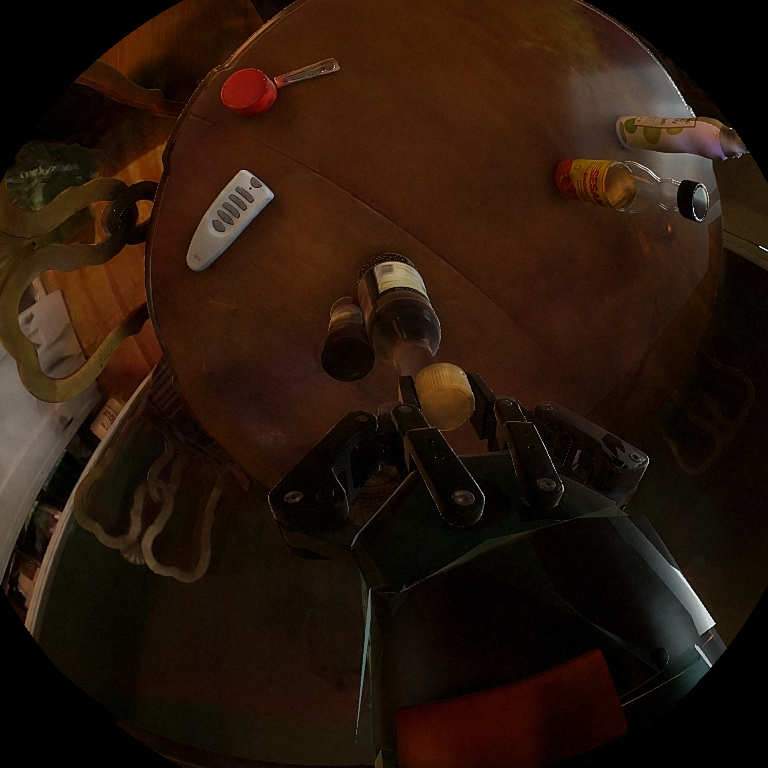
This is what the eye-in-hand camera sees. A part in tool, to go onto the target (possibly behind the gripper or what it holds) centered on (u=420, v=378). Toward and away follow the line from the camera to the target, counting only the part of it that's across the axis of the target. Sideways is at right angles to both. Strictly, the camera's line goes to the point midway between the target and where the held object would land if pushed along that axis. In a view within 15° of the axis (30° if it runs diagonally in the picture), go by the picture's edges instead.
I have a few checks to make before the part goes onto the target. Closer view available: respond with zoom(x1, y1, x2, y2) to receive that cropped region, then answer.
zoom(370, 340, 490, 460)
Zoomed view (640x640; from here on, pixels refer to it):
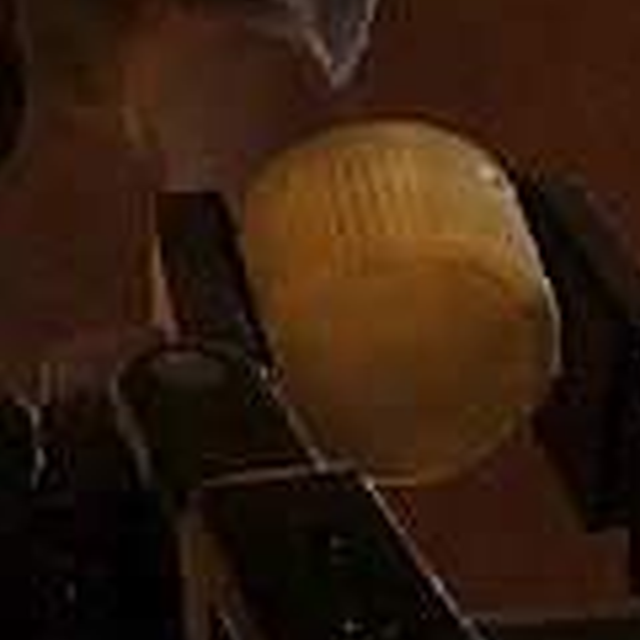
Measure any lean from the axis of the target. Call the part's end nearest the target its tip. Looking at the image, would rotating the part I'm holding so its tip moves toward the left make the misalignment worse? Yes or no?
No
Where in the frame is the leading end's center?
[370, 256]
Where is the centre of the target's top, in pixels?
[271, 207]
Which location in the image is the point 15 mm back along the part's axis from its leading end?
[394, 347]
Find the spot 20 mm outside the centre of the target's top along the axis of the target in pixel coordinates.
[308, 322]
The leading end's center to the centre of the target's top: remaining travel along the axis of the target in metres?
0.013 m
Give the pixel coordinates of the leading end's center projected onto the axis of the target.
[295, 280]
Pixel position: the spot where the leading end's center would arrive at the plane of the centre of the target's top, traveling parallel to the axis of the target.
[342, 185]
